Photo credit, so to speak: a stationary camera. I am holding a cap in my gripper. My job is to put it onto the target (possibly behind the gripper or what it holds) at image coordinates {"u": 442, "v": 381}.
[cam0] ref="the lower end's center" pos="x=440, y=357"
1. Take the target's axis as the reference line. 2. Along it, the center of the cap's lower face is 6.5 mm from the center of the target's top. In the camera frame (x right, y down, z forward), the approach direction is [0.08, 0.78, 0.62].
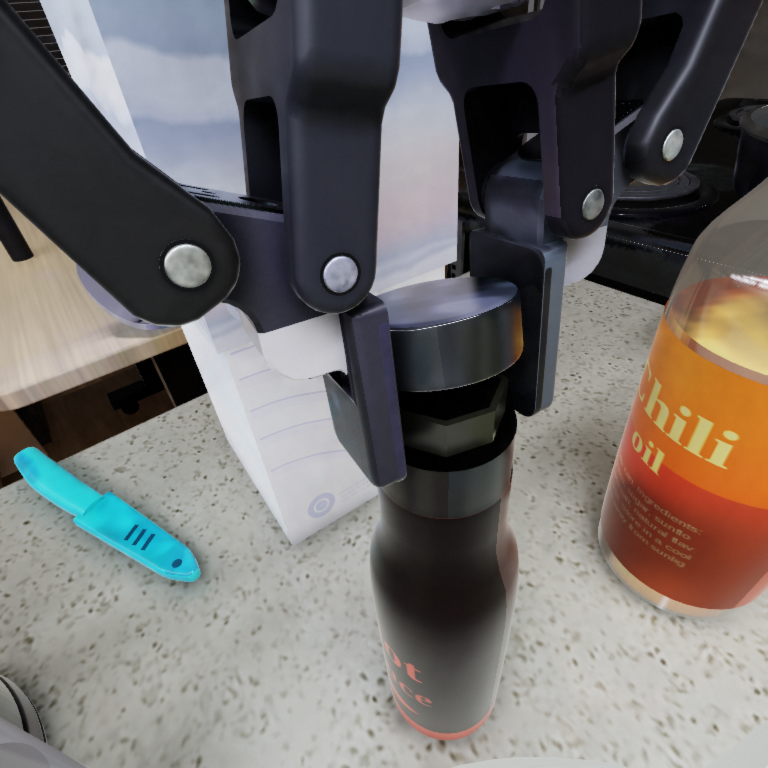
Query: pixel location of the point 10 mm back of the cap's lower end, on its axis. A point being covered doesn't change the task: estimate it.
x=433, y=310
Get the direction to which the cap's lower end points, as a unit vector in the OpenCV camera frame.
[0.18, 0.90, 0.40]
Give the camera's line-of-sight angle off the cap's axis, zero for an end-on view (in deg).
68
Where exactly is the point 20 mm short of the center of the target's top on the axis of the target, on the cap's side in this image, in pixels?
x=442, y=297
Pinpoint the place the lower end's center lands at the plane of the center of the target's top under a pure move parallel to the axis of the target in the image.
x=440, y=382
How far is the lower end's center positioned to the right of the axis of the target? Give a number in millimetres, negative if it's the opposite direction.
-0.4
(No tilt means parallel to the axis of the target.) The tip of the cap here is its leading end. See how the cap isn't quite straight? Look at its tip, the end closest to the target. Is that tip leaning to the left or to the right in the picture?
Right
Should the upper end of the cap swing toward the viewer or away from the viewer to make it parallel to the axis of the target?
toward
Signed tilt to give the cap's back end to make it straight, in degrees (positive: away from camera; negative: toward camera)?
-13°
